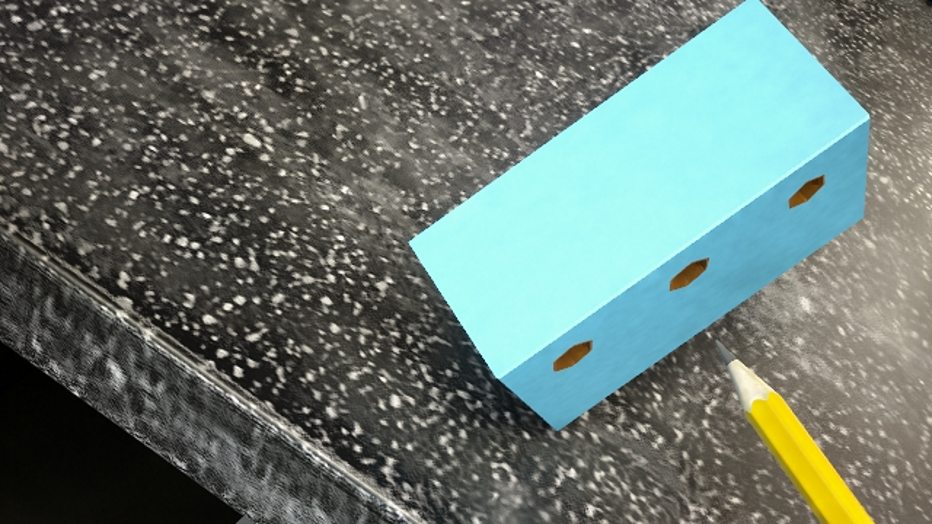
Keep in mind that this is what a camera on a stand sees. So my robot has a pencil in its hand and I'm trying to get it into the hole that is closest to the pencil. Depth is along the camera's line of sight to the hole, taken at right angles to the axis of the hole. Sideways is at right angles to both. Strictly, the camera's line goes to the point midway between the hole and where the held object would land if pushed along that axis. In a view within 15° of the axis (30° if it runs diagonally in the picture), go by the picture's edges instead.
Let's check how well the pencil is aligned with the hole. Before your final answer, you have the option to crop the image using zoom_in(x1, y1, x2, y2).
zoom_in(590, 220, 890, 520)
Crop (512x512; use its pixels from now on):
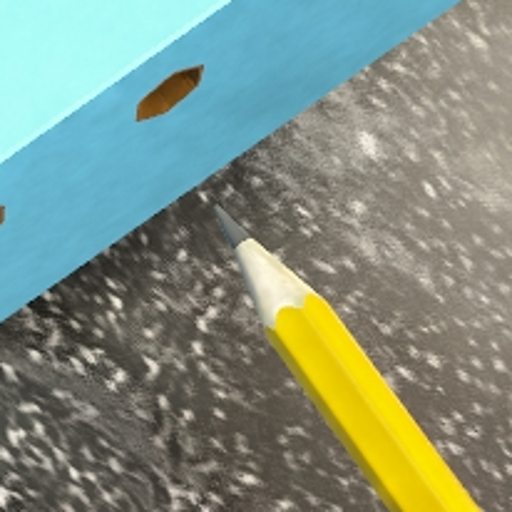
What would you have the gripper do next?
Tilt the pencil's rear end 6° to the far side, pivoting on its leading end. Move the pencil 3.7 mm right and 0.6 mm to the near side. Then guide it straight in.
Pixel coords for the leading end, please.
[215, 206]
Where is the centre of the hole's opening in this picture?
[169, 93]
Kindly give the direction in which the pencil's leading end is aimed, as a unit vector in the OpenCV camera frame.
[-0.43, -0.73, 0.53]
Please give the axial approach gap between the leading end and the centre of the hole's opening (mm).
13.3 mm
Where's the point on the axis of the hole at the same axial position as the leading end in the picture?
[241, 184]
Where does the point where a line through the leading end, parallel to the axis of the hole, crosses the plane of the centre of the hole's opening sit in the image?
[144, 114]
